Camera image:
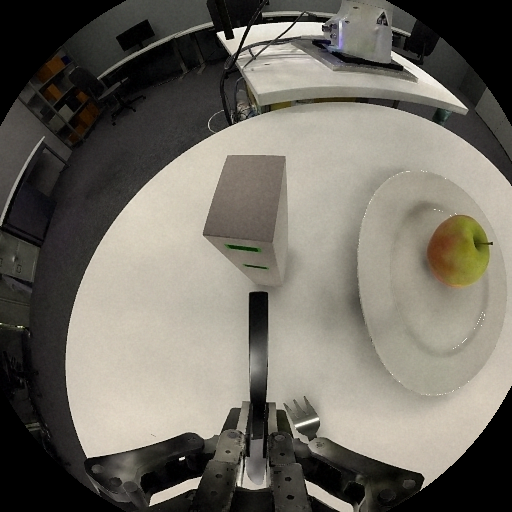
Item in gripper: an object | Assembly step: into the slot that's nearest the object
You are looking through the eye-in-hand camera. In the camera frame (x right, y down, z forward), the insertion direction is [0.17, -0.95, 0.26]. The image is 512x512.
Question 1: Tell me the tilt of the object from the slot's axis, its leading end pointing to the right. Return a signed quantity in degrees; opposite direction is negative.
-10
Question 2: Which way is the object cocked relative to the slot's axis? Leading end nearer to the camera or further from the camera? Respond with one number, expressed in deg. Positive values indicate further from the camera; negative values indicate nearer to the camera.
-11
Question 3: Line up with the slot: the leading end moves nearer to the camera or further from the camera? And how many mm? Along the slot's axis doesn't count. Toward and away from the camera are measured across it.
Unclear from this view: somewhere between 12 mm nearer and 1 mm further. A closer look or another angle would help.
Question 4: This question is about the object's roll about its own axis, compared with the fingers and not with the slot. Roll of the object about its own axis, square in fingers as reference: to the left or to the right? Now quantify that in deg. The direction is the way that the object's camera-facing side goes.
right, 13 deg
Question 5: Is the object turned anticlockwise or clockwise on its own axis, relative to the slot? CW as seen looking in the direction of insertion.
clockwise
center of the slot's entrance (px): (255,266)
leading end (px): (258,291)
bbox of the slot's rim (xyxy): [244, 264, 267, 269]
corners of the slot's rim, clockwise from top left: (244,264), (266,267), (267,269), (245,266)
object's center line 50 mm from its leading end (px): (257,369)
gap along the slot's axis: 14 mm
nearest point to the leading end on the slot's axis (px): (251,290)
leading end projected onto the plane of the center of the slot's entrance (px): (262,268)
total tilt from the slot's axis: 15 deg
